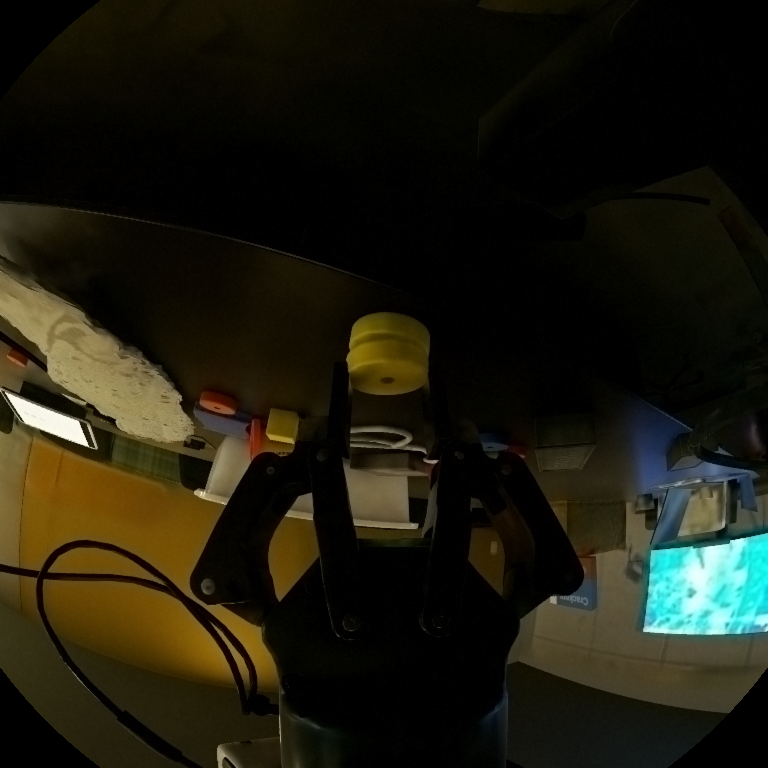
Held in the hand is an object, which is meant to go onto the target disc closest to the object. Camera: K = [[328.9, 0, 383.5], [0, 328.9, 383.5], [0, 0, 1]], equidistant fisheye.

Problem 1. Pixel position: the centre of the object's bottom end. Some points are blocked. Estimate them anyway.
(387, 358)
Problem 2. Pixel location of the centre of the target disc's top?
(388, 353)
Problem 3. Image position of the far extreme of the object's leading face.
(385, 375)
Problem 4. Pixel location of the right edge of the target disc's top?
(428, 358)
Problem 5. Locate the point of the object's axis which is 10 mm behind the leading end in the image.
(387, 378)
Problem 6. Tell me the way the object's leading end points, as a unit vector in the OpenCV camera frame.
[-0.02, -0.92, 0.40]
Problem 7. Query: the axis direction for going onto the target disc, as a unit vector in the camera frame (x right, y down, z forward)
[0.10, -0.92, 0.38]
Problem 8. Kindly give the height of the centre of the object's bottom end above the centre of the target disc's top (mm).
2.4 mm
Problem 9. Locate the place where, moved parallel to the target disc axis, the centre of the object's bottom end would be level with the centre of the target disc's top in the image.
(387, 353)
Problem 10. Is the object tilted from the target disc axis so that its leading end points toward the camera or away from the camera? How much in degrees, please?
Away, 1 degree
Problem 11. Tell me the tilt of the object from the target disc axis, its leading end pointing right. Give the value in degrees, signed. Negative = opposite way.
-7
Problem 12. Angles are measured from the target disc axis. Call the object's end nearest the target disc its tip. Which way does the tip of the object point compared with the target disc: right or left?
Left
